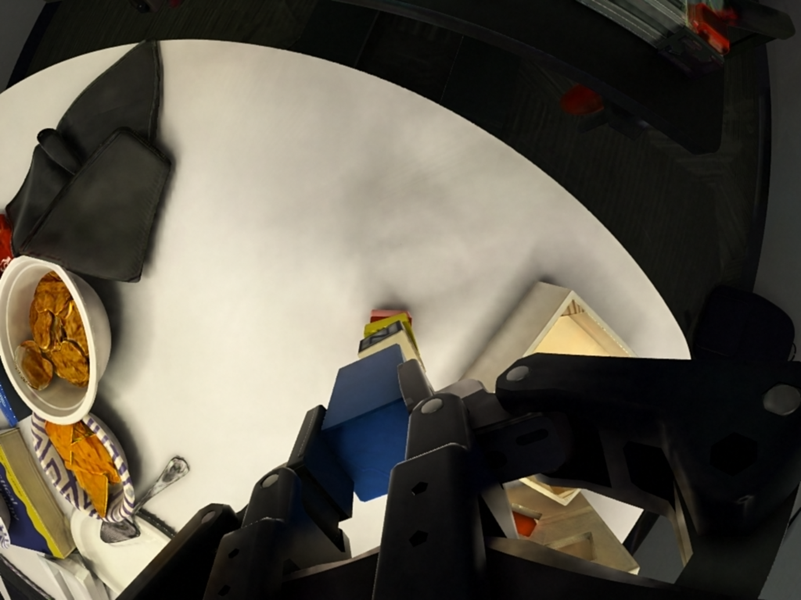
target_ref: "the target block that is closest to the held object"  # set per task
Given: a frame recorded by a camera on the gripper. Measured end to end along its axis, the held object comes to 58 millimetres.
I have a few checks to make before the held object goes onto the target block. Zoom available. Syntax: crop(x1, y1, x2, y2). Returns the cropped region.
crop(280, 260, 500, 480)
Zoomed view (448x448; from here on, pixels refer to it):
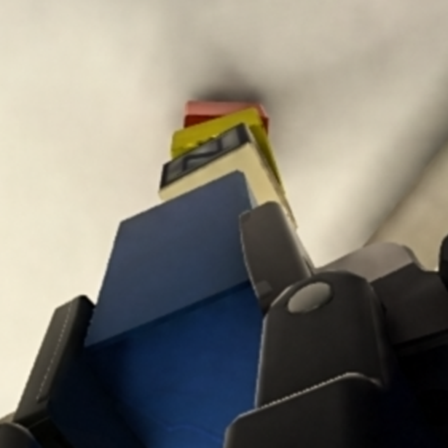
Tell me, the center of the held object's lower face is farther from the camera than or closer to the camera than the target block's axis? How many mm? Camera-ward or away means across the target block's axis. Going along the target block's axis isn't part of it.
Closer, 6.5 mm
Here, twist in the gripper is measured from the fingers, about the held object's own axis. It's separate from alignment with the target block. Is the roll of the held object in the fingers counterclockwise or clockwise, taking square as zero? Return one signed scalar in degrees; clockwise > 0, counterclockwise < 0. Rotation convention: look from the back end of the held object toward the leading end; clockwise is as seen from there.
4
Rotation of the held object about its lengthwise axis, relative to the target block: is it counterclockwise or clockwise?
Clockwise
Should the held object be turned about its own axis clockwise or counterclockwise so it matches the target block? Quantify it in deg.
Counterclockwise, 4°
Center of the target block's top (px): (228, 211)
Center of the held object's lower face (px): (206, 253)
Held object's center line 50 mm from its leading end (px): (210, 369)
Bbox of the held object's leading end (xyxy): [114, 166, 296, 334]
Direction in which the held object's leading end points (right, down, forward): [-0.06, -0.14, 0.99]
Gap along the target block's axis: 47.3 mm
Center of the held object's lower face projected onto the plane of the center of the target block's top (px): (204, 191)
